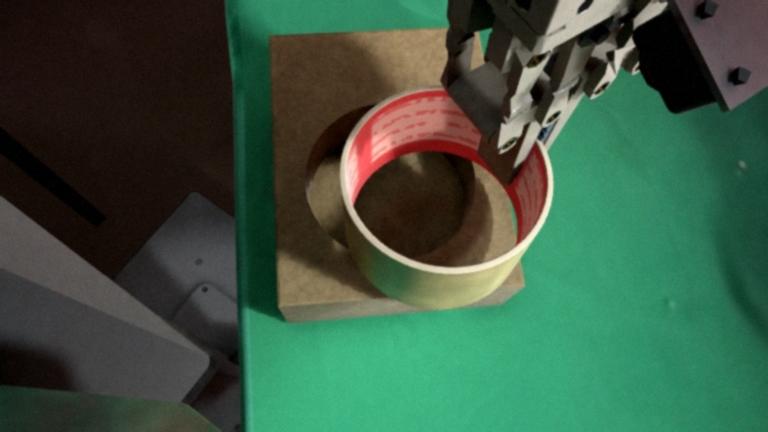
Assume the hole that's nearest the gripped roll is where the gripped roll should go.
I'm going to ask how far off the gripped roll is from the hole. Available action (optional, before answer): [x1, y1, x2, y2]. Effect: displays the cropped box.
[210, 0, 630, 420]
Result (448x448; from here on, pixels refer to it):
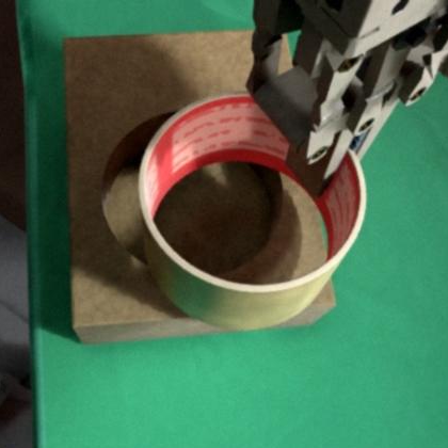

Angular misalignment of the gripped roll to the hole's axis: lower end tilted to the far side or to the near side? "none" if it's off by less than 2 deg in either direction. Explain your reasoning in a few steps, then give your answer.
If it were straight, the gripped roll would be seen about 21° from end-on
It's seen about 24° from end-on
Its top leans 24 - 21 = 3° to the far side, so its lower end points to the near side
Final answer: near side

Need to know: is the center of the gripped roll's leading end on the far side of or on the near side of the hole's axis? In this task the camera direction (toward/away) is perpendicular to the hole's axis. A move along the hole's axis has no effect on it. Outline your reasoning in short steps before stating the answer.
Lower end at (238, 238), hole at (192, 189)
Gap along the axis ≈ 11.1 mm
Pushed straight in, it lands at (235, 246)
Its miss has a component of 43.4 px to the near side
Scale that way ≈ 2.05 px/mm
Offset = 43.4 / 2.05 = 21.2 mm
Final answer: near side

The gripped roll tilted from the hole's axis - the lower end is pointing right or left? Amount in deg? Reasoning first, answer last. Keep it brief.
Lower end at (238, 238)
30 mm back along its center line: (246, 206)
If it were straight, that would be at (249, 212)
The difference has a component of 4.4 px left
At about 2.62 px/mm, that's 4.4 / 2.62 = 1.7 mm
Its top leans asin(1.7 / 30) = 3° that way, so its lower end points right
Final answer: right, 3 deg
